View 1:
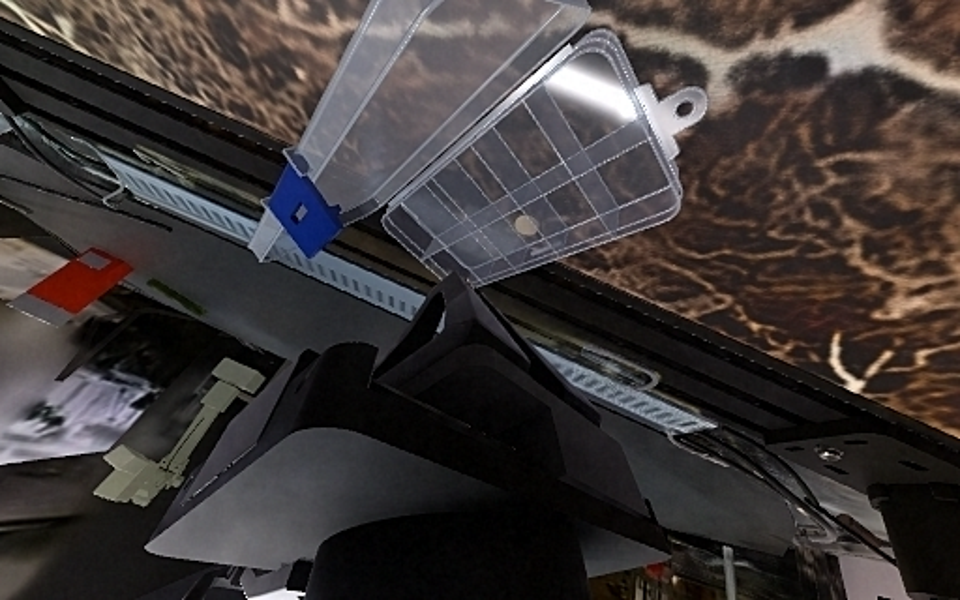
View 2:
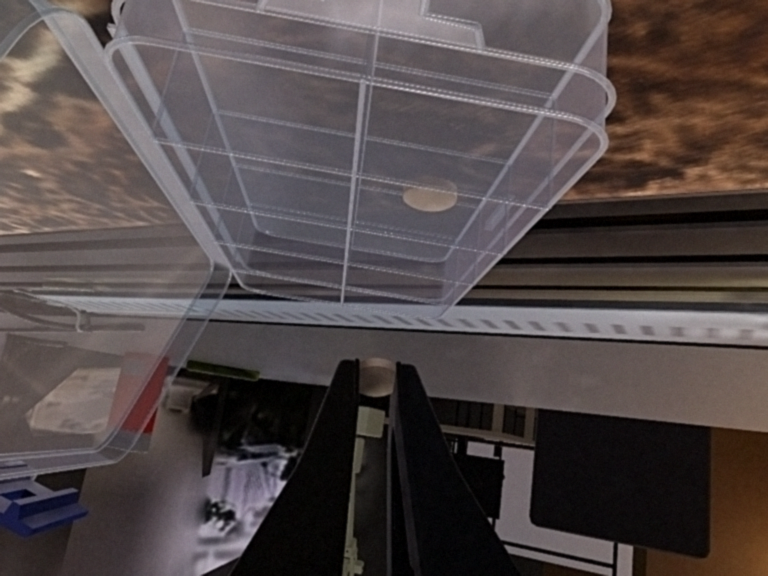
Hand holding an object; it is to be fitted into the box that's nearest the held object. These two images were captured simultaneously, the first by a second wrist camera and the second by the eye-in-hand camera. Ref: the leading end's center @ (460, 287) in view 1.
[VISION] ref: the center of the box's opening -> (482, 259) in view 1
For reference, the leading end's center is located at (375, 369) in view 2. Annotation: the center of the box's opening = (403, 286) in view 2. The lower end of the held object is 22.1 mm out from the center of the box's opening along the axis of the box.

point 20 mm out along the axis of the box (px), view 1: (468, 288)
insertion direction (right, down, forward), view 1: [0.34, -0.77, 0.54]
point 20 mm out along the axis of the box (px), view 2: (393, 363)
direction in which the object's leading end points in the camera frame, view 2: [0.00, -0.69, 0.72]
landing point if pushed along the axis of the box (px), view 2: (388, 284)
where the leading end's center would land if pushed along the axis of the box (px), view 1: (476, 254)

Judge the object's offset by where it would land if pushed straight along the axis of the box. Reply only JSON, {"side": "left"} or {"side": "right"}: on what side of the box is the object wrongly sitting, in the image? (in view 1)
{"side": "left"}

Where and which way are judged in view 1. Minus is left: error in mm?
-4 mm

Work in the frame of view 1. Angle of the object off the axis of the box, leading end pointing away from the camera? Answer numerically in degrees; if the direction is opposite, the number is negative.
28

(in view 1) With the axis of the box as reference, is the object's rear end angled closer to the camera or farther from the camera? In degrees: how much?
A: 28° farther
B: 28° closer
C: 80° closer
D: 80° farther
B

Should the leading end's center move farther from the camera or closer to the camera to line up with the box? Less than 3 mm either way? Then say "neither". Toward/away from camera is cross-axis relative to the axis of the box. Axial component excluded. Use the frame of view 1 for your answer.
neither

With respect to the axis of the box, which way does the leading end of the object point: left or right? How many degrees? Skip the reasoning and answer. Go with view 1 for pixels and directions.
left, 19°

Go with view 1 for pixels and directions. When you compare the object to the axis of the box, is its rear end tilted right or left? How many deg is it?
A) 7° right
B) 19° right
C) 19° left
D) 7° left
B

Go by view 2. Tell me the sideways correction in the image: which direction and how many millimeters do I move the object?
Right, 4 mm

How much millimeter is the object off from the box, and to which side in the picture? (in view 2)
4 mm to the left

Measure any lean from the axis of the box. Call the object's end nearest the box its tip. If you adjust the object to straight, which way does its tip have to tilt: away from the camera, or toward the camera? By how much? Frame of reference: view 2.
Toward the camera, 33 degrees
